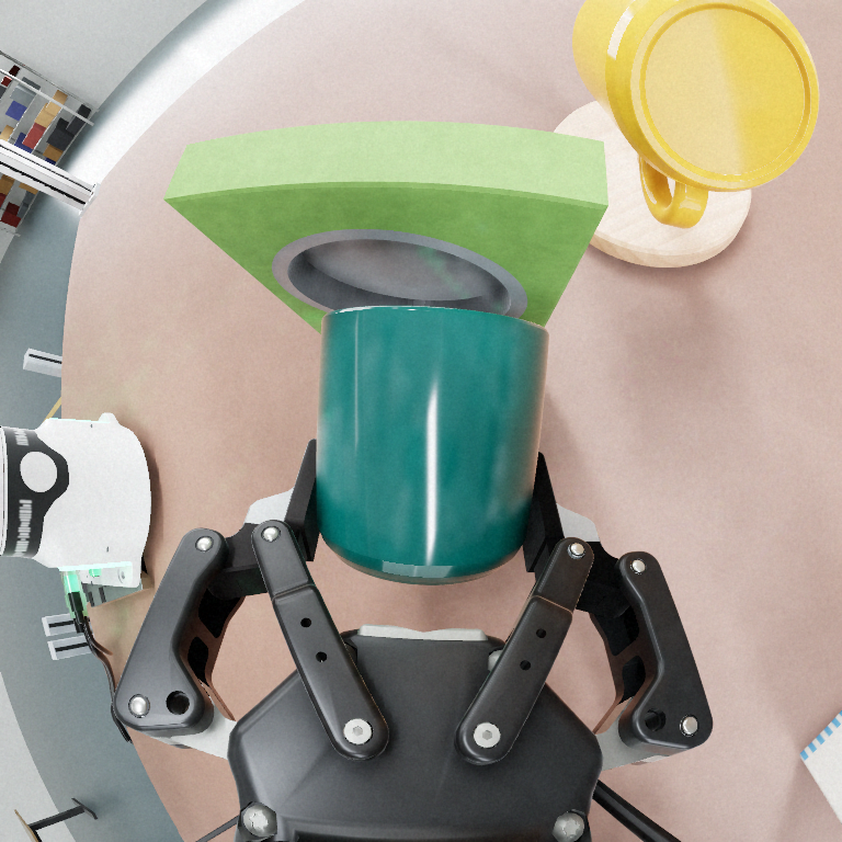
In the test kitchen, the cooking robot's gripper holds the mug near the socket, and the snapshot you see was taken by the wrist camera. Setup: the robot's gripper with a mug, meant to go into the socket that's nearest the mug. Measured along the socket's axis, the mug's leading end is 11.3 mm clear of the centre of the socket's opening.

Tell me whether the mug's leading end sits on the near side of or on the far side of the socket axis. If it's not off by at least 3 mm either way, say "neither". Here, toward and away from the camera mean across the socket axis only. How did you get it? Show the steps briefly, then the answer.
Leading end at (435, 325), socket at (397, 293)
Gap along the axis ≈ 11.3 mm
Pushed straight in, it lands at (440, 293)
Its miss has a component of 6.9 px to the near side
Scale that way ≈ 1.08 px/mm
Offset = 6.9 / 1.08 = 6.4 mm
Answer: near side
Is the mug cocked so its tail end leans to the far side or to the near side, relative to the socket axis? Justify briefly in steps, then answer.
If it were straight, the mug would be seen about 73° from end-on
It's seen about 83° from end-on
Its tail end leans 83 - 73 = 10° to the far side, so its leading end points to the near side
Answer: far side
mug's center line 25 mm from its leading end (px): (430, 402)
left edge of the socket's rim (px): (290, 281)
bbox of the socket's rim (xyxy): [288, 239, 510, 329]
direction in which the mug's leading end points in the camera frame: [0.07, -0.99, -0.10]
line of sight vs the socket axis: 69°
